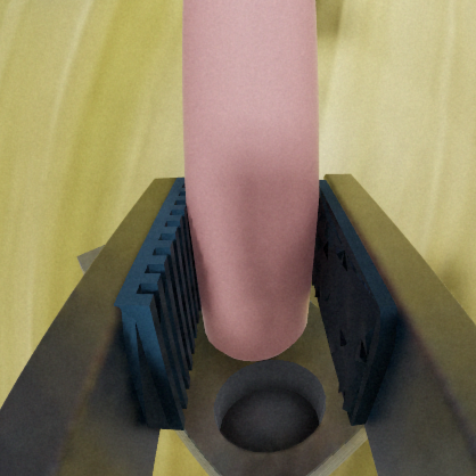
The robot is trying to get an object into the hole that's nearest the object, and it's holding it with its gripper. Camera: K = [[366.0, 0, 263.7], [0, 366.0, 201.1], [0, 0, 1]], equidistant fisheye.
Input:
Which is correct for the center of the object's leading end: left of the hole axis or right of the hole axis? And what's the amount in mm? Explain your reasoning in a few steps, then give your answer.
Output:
Leading end at (256, 330), hole at (269, 403)
Gap along the axis ≈ 8.7 mm
Pushed straight in, it lands at (257, 351)
Its miss has a component of 11.8 px left
Scale that way ≈ 4.27 px/mm
Offset = 11.8 / 4.27 = 2.8 mm
Answer: Left, 2.8 mm
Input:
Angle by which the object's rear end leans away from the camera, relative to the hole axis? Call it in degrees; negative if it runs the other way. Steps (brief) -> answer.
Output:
Leading end at (256, 330)
50 mm back along its center line: (248, 111)
If it were straight, that would be at (251, 116)
The difference has a component of 5.5 px away from the camera
At about 1.9 px/mm, that's 5.5 / 1.9 = 2.9 mm
Its rear end leans asin(2.9 / 50) = 3° that way, so its leading end points towards the camera
Answer: 3
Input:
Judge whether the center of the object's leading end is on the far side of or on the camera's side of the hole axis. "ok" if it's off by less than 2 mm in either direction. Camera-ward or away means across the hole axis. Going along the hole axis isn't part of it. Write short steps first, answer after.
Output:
Leading end at (256, 330), hole at (269, 403)
Gap along the axis ≈ 8.7 mm
Pushed straight in, it lands at (257, 351)
Its miss has a component of 51.8 px away from the camera
Scale that way ≈ 3.51 px/mm
Offset = 51.8 / 3.51 = 14.8 mm
Answer: Far side
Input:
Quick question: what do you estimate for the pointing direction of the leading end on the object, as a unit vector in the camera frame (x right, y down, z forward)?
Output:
[0.02, 0.88, 0.47]
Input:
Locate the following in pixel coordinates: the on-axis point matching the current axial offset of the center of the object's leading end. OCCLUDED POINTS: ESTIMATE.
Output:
(270, 384)
